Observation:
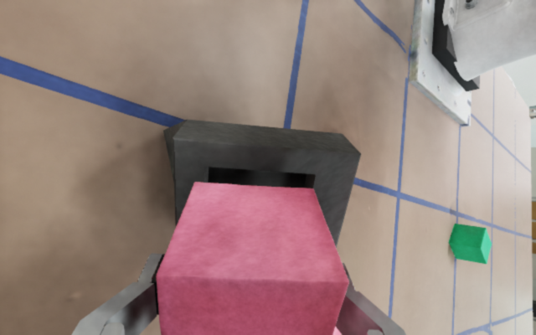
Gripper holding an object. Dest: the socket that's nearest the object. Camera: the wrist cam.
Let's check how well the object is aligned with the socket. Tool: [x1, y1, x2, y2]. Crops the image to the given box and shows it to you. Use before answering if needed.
[50, 25, 360, 335]
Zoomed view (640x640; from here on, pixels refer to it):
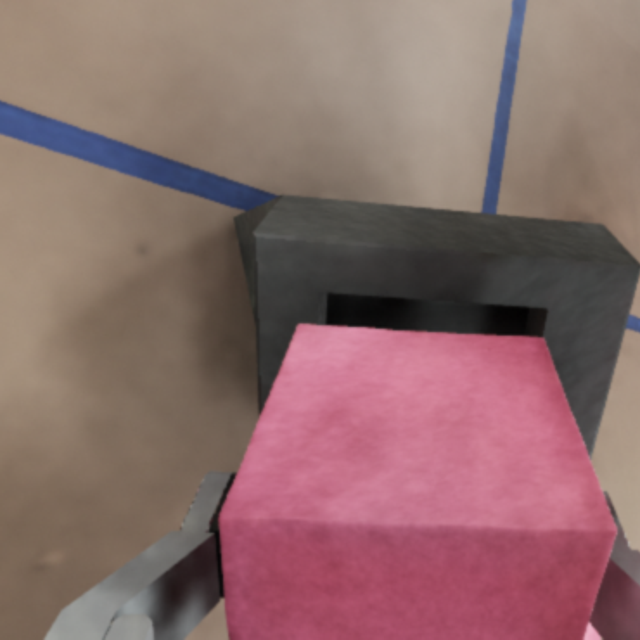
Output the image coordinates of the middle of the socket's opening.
(422, 397)
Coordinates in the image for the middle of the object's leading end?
(411, 428)
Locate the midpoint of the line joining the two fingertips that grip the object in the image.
(410, 499)
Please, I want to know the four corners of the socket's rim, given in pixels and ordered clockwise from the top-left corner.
(314, 290), (548, 308), (512, 486), (311, 476)
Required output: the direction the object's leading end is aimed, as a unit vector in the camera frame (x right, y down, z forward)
[-0.06, -0.43, 0.90]
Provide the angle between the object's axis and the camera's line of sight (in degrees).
39 deg
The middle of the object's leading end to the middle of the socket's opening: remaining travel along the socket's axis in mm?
19 mm
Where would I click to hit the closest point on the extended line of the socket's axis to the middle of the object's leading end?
(423, 440)
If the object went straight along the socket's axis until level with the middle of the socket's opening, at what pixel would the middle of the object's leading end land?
(412, 386)
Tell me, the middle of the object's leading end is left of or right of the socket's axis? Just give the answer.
Left
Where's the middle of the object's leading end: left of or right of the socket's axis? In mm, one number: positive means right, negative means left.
-3
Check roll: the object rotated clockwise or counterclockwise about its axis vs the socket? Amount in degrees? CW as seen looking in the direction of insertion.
0 deg
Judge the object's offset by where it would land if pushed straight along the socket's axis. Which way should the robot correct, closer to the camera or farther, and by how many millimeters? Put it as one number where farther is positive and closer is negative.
+4 mm
